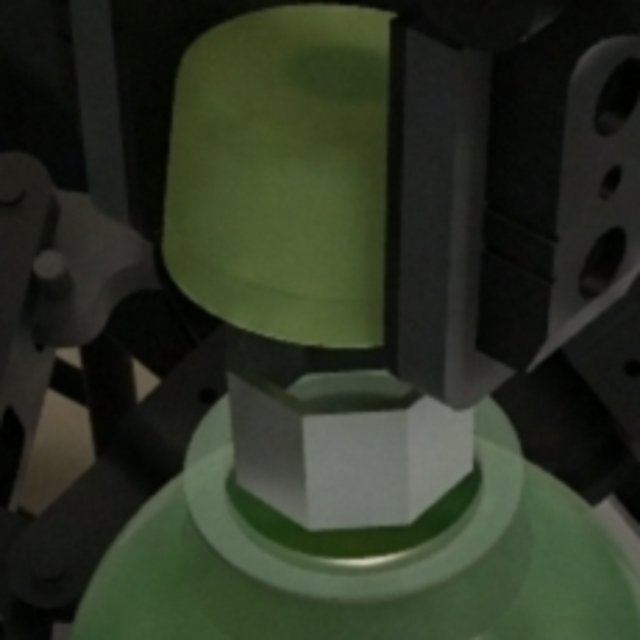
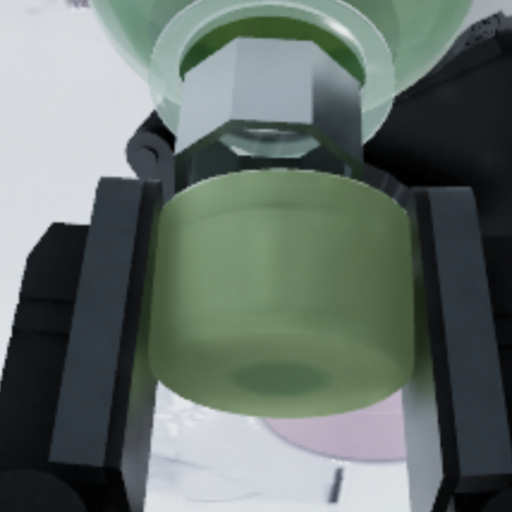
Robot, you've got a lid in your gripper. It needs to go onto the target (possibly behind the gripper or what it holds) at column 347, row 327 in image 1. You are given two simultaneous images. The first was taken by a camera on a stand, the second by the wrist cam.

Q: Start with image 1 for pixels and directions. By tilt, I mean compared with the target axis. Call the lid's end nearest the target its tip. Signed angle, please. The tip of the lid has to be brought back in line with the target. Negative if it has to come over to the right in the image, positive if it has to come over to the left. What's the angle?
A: -7°
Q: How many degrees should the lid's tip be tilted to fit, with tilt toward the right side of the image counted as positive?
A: 7°
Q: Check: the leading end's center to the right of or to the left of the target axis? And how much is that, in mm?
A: Left, 1.6 mm
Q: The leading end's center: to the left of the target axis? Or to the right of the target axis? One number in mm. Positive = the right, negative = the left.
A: -1.6
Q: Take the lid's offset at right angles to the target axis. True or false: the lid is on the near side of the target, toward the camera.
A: False
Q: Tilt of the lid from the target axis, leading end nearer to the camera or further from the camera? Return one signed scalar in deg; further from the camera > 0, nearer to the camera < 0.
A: -9
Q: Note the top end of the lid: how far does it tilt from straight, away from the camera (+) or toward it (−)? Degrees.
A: 9°
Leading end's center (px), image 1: (326, 255)
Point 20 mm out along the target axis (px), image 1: (340, 153)
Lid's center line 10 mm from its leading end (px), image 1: (336, 156)
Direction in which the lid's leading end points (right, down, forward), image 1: [-0.09, 0.80, 0.60]
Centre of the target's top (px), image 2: (267, 187)
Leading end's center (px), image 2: (284, 235)
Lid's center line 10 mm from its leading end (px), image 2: (282, 313)
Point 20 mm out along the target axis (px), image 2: (261, 322)
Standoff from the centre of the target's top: 7.4 mm
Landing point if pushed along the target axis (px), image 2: (285, 188)
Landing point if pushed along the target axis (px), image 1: (328, 317)
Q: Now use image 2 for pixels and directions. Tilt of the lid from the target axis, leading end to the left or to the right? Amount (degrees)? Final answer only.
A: 0°
